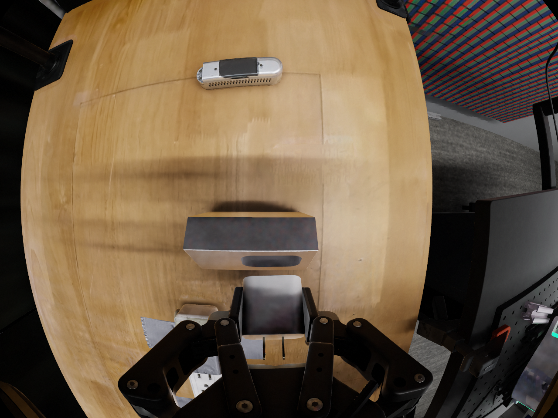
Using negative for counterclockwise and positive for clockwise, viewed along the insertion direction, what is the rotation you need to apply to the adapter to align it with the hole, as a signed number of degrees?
+3.4°
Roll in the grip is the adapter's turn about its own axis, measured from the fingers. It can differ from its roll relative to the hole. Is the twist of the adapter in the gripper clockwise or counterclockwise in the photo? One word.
counterclockwise
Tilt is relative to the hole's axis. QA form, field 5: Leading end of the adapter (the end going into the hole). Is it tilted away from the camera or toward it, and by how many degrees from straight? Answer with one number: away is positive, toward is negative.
9.8°
